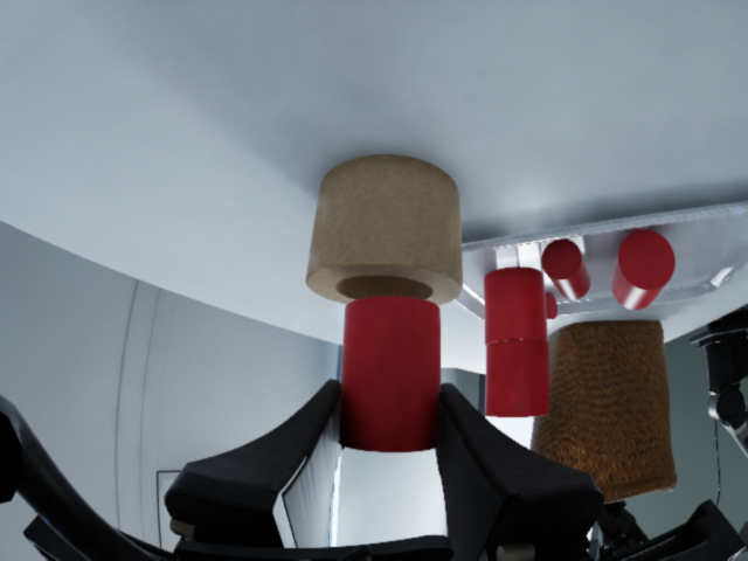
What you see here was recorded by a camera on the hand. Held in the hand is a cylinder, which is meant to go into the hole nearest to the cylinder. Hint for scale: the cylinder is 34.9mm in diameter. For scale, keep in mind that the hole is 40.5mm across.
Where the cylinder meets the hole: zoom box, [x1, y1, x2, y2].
[260, 110, 600, 450]
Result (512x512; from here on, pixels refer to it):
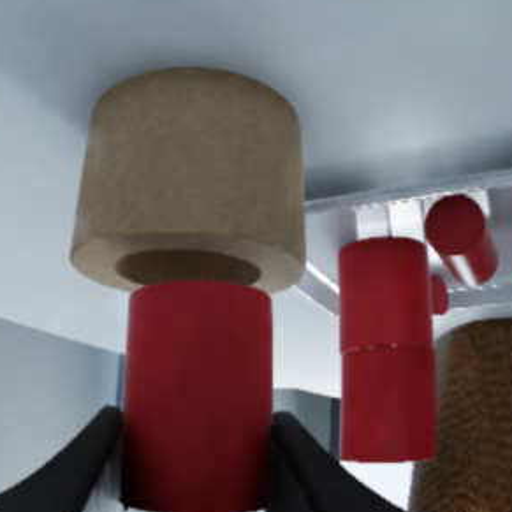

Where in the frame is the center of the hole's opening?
(187, 273)

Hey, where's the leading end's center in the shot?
(200, 300)

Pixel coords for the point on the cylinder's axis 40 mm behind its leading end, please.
(196, 466)

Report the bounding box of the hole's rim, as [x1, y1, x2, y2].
[113, 249, 261, 292]

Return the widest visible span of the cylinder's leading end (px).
143 px

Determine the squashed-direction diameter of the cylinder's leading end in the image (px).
37 px

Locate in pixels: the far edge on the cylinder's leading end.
(198, 316)

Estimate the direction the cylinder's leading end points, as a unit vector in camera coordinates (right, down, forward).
[0.03, -0.94, 0.33]

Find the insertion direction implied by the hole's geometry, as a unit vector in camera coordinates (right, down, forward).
[0.06, -0.95, 0.31]

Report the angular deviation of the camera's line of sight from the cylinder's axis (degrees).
75.3 degrees

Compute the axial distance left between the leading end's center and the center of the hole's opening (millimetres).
10.4 mm

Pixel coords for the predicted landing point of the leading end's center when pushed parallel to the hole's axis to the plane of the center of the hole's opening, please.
(202, 259)

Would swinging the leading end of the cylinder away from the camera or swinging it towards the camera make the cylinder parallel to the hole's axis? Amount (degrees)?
towards, 1.4 degrees

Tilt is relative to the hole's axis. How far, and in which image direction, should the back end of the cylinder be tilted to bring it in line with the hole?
1.8° to the left

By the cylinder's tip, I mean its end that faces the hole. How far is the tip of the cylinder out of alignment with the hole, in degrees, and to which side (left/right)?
1.8 degrees, left

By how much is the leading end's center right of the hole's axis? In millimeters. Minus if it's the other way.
3.7

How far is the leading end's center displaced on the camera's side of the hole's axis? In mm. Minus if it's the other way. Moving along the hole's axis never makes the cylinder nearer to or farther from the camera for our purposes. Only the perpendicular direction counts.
13.0

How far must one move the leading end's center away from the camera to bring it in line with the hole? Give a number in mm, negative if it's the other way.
13.0
